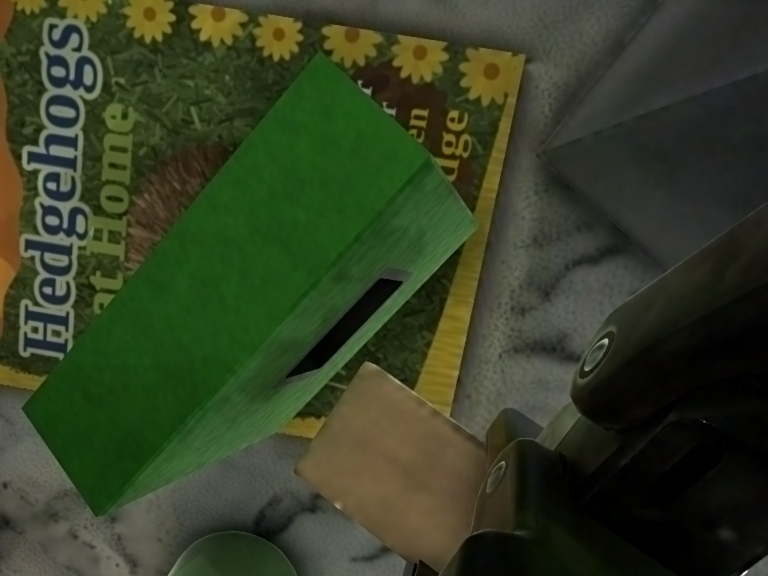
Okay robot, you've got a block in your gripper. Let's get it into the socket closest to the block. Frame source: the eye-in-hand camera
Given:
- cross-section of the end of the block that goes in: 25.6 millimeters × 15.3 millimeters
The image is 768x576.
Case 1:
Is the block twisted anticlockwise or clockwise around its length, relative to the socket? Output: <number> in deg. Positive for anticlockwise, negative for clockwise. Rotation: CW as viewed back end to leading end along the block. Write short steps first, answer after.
Across its leading end, its midline runs from (300, 466) to (370, 361)
Matched to the socket, that would run from (305, 463) to (367, 361)
So it's rolled about 14° clockwise
Answer: -14
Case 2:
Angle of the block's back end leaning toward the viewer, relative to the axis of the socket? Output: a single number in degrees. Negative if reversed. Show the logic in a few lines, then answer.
If it were straight, the block would be seen about 83° from end-on
It's seen about 82° from end-on
Its back end leans 83 - 82 = 1° toward the viewer, so its leading end points away from the viewer
Answer: 1
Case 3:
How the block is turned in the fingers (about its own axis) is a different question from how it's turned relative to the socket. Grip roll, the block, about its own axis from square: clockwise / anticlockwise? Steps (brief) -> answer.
Across its leading end, its midline runs from (300, 466) to (370, 361)
Square in the fingers, that would run from (305, 463) to (367, 361)
So it's rolled about 15° clockwise
Answer: Clockwise
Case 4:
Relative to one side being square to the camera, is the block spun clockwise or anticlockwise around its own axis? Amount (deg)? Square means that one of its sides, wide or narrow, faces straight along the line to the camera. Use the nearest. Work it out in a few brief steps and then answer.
Across its leading end, its midline runs from (300, 466) to (370, 361)
Square to the camera, that would run from (298, 467) to (370, 362)
So it's rolled about 7° anticlockwise
Answer: 7° anticlockwise
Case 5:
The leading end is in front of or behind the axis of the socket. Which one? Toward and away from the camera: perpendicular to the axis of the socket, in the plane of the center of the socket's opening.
In front
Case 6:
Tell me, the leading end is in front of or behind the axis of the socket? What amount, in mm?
4.2 mm in front
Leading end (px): (335, 413)
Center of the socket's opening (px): (347, 327)
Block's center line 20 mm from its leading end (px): (418, 471)
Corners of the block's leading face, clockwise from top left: (365, 358), (374, 363), (309, 462), (290, 472)
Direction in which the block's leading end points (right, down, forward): [-0.83, -0.53, 0.19]
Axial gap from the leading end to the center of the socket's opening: 12.6 mm
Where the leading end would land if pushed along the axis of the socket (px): (296, 367)
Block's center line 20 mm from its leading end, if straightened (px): (403, 491)
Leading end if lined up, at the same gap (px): (386, 369)
